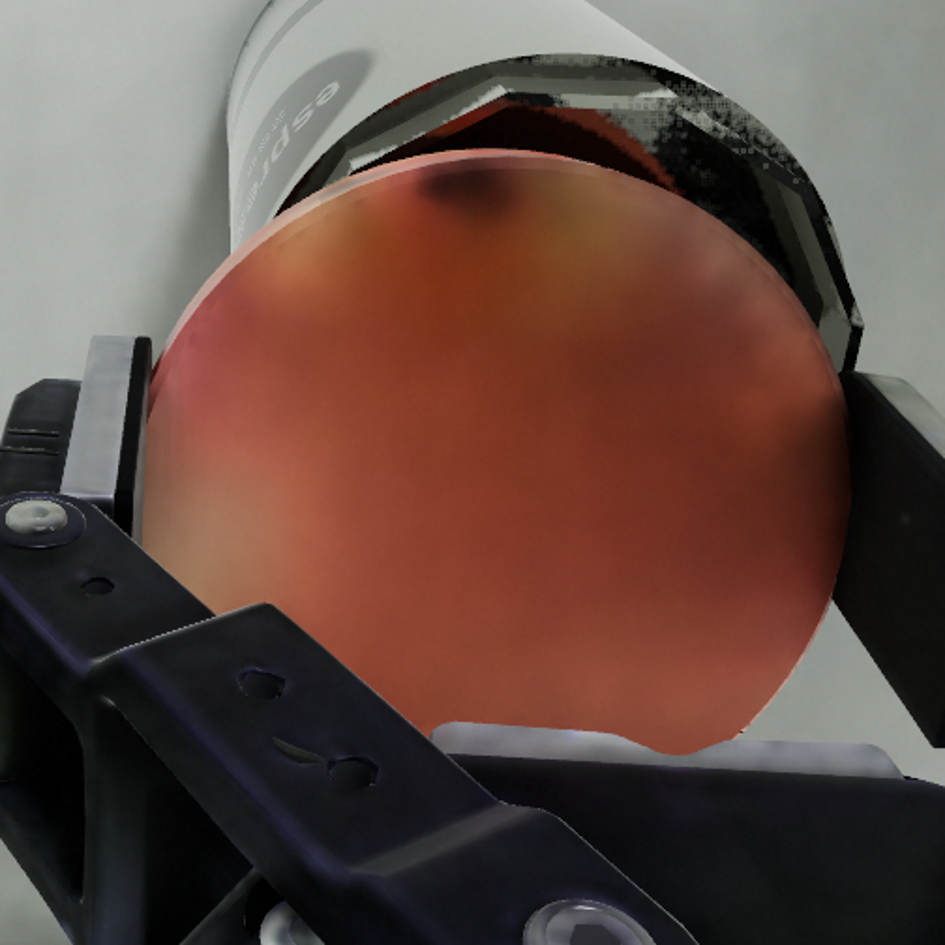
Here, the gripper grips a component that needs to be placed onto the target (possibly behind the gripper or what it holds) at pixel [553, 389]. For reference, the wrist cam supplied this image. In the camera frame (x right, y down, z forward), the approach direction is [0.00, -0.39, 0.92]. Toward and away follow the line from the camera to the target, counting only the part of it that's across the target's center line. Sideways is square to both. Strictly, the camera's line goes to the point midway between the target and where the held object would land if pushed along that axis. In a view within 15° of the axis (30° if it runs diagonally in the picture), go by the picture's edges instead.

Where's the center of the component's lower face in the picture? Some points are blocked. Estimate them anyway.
[471, 491]
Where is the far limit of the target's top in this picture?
[648, 623]
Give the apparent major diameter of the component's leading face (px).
690 px
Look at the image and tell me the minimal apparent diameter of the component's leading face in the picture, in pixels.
633 px
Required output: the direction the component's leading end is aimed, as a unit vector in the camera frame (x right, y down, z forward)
[-0.02, -0.28, 0.96]
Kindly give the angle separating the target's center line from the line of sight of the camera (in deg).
27.1 degrees
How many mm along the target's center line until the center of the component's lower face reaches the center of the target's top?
8 mm
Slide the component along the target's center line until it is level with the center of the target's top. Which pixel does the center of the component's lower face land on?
[460, 458]
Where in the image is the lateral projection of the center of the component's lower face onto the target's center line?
[569, 419]
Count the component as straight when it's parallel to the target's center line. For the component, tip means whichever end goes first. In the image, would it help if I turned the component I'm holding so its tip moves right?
Yes
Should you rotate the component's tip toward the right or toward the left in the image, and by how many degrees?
Toward the right, 4.2°
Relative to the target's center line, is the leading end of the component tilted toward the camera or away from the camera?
away
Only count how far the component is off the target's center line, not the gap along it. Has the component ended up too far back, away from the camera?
Yes
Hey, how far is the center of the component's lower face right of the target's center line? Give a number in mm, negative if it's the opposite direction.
-13
